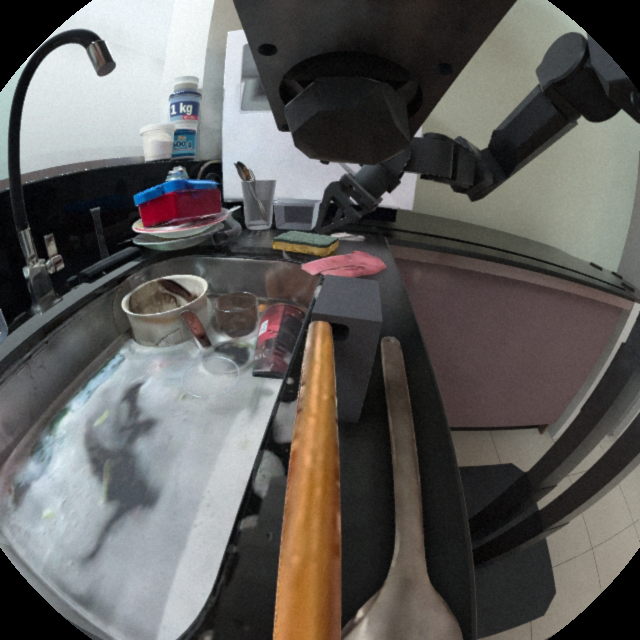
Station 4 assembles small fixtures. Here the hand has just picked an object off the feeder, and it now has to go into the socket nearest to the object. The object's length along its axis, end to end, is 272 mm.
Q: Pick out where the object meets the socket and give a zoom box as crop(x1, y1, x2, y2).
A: crop(270, 290, 380, 400)
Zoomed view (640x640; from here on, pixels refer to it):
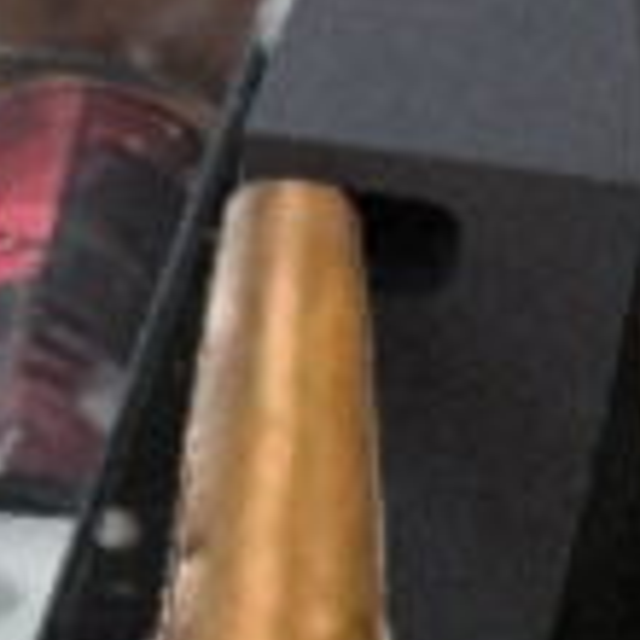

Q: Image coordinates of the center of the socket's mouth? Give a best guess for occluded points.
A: x=375, y=244

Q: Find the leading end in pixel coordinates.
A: x=291, y=218

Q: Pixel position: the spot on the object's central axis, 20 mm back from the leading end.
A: x=285, y=381

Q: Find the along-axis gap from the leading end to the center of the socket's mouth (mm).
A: 1.2

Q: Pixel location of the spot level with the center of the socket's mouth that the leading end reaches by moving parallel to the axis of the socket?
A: x=293, y=210

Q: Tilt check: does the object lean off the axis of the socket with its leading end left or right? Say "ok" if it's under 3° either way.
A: left

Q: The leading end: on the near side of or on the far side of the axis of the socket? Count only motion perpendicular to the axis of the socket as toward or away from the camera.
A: near side

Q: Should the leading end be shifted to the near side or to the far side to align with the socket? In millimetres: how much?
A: 1.3 mm to the far side

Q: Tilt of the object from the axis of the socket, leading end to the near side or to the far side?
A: near side
